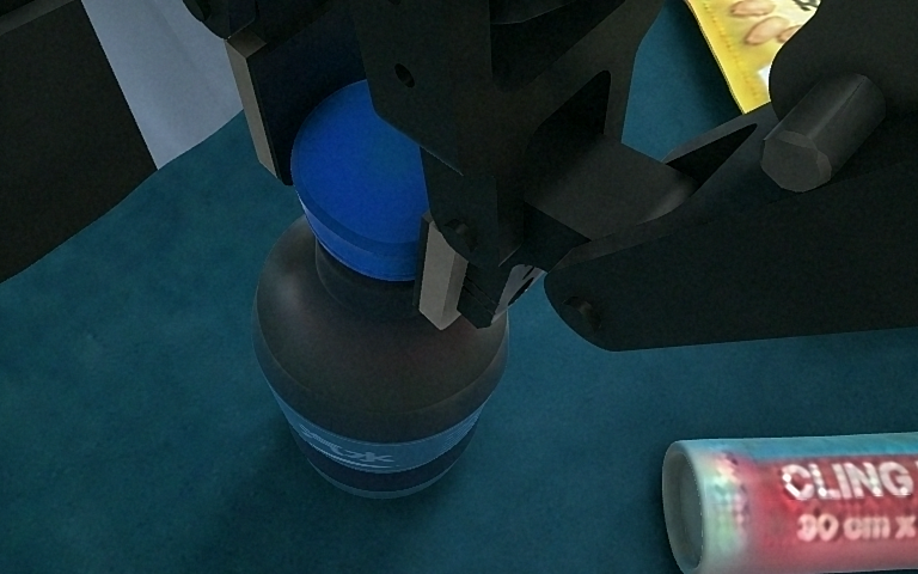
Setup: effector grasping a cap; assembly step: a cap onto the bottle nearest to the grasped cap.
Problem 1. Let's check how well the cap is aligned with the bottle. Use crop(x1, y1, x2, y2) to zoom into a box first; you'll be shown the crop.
crop(260, 60, 530, 330)
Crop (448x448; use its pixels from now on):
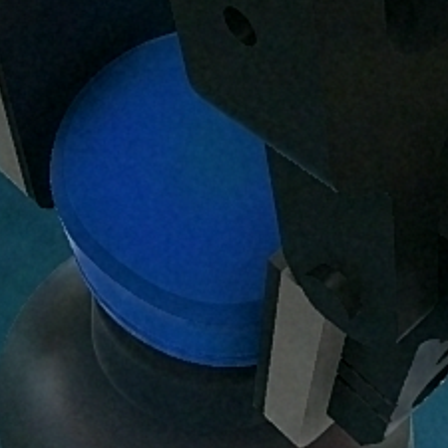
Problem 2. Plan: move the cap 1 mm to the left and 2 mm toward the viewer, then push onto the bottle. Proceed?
No. Swing the cap's tail end 6° to the right and 8° away from the viewer, pivoting on its bottom. Then make that move, and slide it straight on.
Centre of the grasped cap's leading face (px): [224, 224]
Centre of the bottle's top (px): [214, 265]
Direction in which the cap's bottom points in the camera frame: [0.01, 0.31, 0.95]
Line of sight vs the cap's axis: 25°
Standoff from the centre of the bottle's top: 5 mm
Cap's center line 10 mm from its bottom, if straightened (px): [226, 172]
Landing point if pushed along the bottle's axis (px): [223, 249]
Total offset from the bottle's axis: 2 mm
